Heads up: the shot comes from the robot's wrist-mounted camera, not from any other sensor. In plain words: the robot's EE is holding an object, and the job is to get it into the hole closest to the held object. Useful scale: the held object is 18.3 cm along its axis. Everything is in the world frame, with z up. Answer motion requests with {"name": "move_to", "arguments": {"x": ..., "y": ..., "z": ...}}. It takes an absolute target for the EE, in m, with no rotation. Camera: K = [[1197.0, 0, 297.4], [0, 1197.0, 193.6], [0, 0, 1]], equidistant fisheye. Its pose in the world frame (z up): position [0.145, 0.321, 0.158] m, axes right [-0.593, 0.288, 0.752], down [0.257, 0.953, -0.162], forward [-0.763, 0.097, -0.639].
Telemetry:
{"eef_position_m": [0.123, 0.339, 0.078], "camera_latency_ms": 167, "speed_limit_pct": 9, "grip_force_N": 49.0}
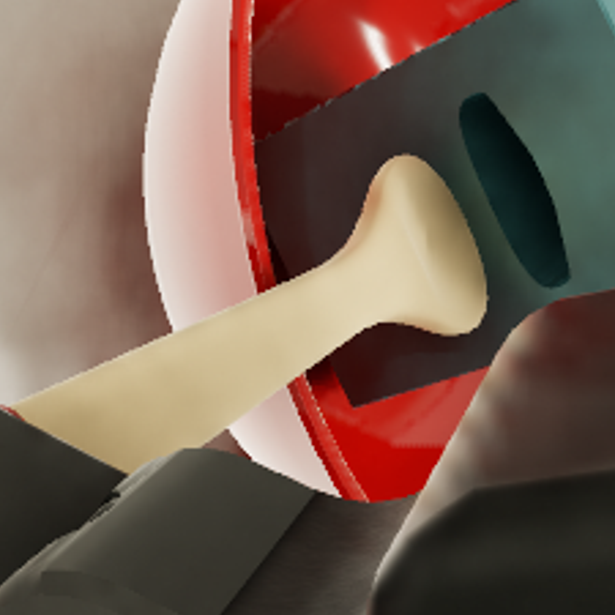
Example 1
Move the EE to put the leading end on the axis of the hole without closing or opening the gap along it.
{"name": "move_to", "arguments": {"x": 0.123, "y": 0.335, "z": 0.090}}
